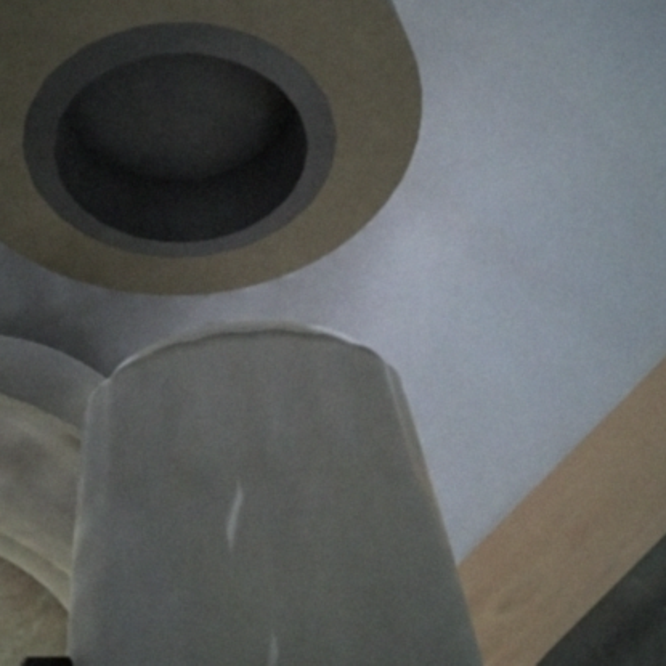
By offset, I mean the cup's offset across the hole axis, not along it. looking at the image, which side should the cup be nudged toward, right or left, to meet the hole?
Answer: left
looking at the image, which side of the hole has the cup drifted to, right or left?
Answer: right
